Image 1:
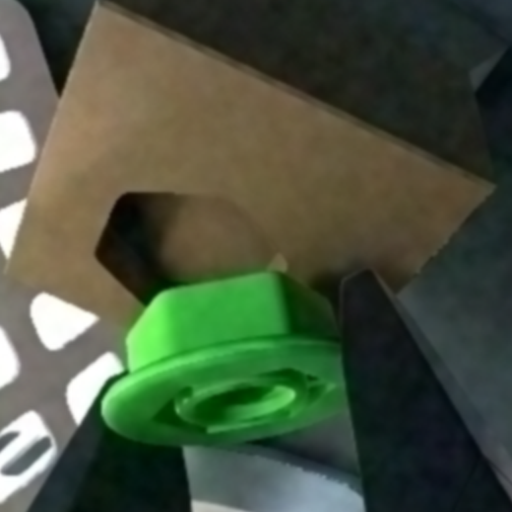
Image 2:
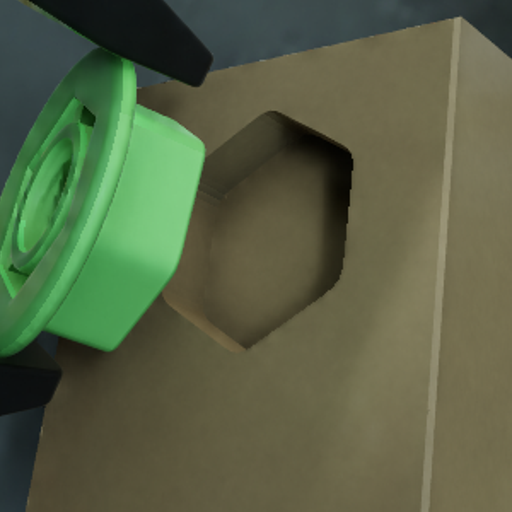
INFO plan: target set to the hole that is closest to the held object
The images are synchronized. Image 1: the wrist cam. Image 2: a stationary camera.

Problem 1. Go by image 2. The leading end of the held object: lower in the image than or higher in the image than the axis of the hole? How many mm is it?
Lower, 6 mm

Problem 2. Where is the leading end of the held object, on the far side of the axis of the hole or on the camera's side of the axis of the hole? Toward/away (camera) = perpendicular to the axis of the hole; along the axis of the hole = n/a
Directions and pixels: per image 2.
Far side

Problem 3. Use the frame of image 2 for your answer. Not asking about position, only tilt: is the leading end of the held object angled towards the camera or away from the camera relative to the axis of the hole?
Towards

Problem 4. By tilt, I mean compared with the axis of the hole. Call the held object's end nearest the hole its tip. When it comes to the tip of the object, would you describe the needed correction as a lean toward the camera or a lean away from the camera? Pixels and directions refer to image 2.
Away
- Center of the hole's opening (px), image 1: [187, 261]
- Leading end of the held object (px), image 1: [227, 320]
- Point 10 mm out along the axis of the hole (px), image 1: [172, 313]
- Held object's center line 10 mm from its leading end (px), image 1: [241, 390]
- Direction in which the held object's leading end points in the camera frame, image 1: [-0.17, -0.72, 0.67]
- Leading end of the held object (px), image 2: [144, 232]
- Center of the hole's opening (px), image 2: [254, 226]
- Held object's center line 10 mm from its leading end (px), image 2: [61, 200]
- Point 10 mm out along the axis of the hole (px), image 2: [196, 196]
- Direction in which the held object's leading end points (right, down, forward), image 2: [0.85, 0.39, 0.36]
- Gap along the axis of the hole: 10 mm
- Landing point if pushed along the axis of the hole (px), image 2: [205, 261]
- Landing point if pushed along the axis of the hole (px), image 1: [239, 264]
